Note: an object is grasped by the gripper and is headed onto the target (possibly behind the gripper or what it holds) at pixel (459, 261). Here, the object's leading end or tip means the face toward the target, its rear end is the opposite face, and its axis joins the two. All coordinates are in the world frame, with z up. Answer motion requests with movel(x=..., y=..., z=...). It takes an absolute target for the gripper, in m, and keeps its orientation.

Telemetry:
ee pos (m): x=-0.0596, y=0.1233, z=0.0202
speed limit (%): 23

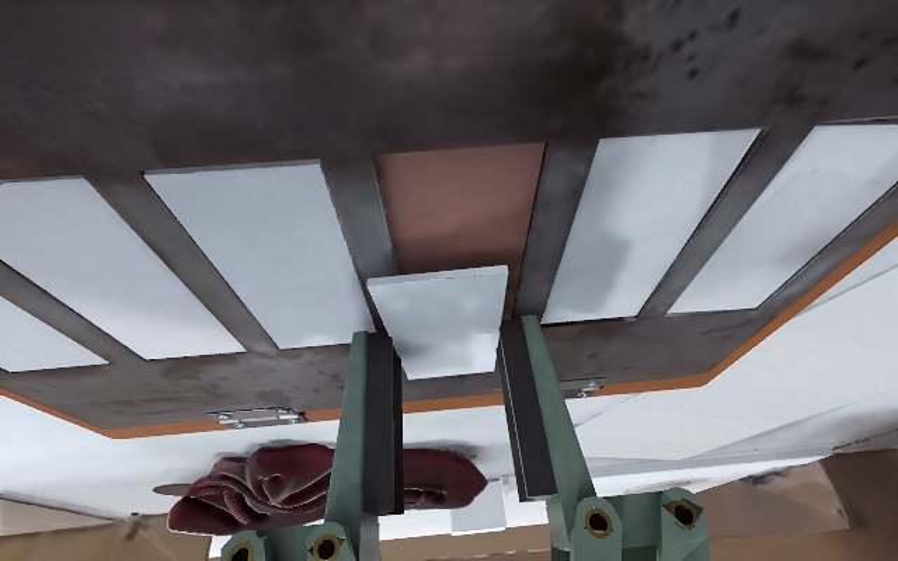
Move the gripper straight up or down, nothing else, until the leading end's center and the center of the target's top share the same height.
movel(x=-0.0596, y=0.1233, z=0.0144)
